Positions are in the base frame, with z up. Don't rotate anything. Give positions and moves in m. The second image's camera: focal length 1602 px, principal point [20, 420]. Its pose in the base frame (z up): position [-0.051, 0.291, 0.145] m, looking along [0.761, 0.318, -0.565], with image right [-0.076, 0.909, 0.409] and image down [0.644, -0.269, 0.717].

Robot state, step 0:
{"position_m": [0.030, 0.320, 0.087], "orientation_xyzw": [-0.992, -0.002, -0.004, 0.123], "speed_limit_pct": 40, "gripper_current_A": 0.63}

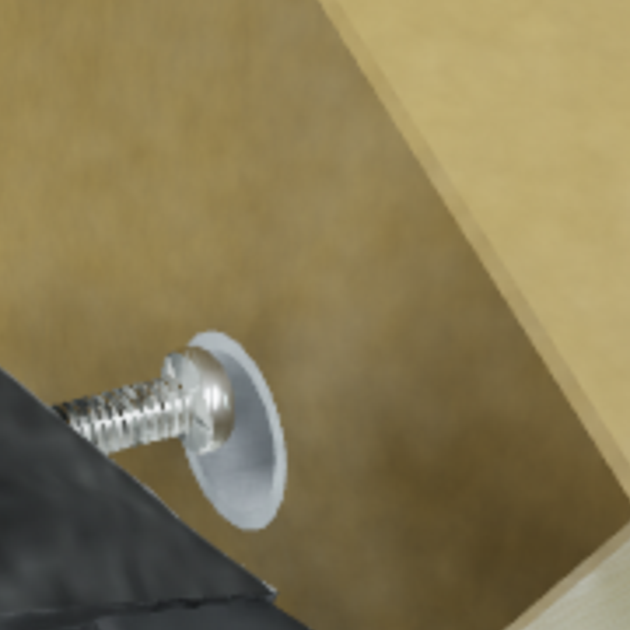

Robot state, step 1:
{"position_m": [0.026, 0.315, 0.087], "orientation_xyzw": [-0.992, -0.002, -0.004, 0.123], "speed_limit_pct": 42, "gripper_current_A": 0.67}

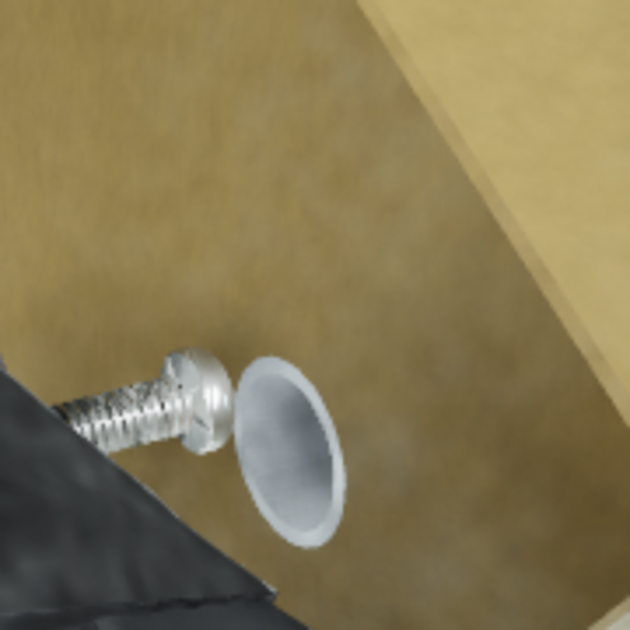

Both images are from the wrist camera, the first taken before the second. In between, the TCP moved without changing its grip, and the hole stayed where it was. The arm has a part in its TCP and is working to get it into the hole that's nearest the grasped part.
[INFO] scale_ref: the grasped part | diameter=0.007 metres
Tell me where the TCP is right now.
[0.026, 0.315, 0.087]

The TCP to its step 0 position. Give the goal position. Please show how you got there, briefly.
Now at [0.026, 0.315, 0.087]
Move by [0.004, 0.005, 0.000]
x: 0.026 + 0.004 = 0.030
y: 0.315 + 0.005 = 0.320
z: 0.087 + 0.000 = 0.087
=> [0.030, 0.320, 0.087]
